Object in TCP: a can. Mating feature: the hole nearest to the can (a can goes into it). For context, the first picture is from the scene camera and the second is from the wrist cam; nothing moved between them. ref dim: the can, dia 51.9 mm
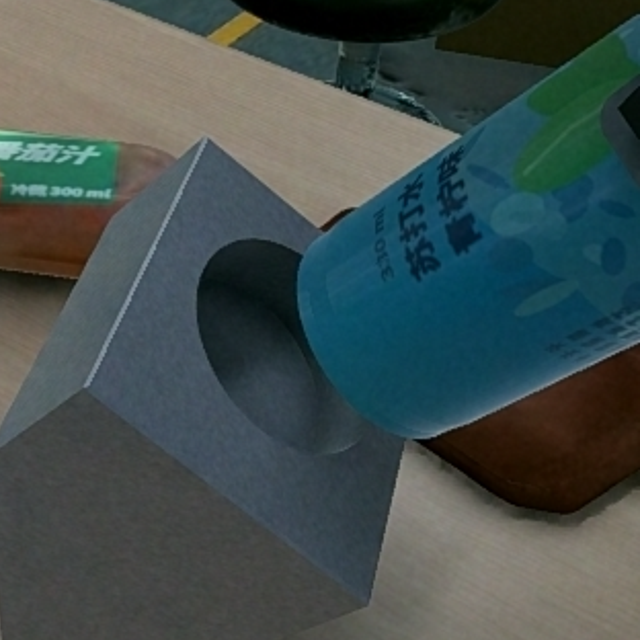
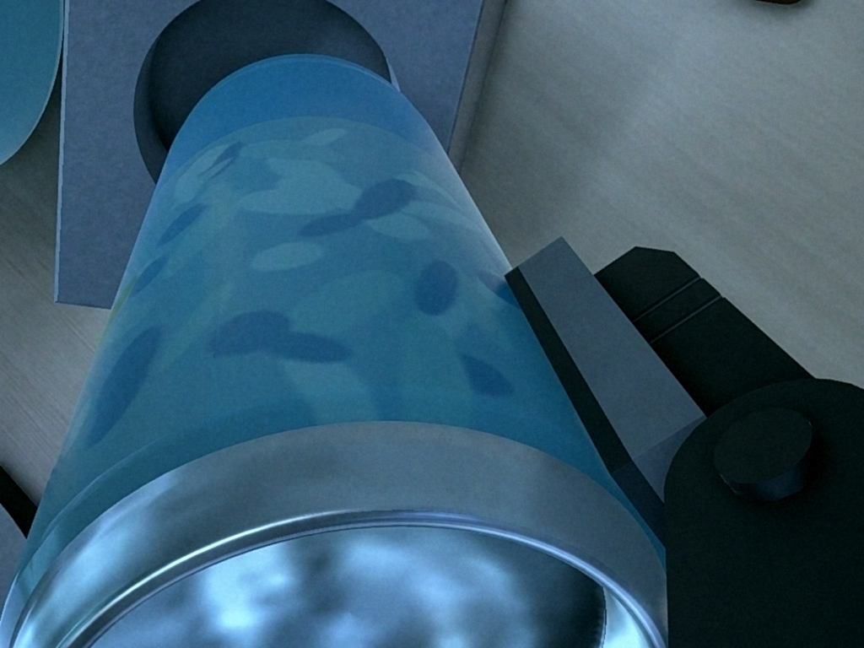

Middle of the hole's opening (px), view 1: (290, 342)
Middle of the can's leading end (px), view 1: (383, 331)
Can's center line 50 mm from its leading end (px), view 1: (559, 228)
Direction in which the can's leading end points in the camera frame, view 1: [-0.55, 0.48, 0.68]
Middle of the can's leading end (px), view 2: (308, 190)
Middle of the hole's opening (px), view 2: (272, 126)
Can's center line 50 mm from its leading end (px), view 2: (320, 310)
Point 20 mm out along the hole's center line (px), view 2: (270, 154)
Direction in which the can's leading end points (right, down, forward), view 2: [-0.16, -0.47, 0.87]
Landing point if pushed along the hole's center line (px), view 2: (306, 152)
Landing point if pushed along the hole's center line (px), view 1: (310, 374)

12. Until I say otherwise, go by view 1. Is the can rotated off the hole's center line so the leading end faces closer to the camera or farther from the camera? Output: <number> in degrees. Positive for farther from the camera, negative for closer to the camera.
0

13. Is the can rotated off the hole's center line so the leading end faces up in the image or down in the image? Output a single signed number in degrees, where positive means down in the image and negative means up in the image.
0

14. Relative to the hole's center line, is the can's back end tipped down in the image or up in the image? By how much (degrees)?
0°

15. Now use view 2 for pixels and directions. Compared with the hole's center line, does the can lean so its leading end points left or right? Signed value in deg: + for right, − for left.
-1
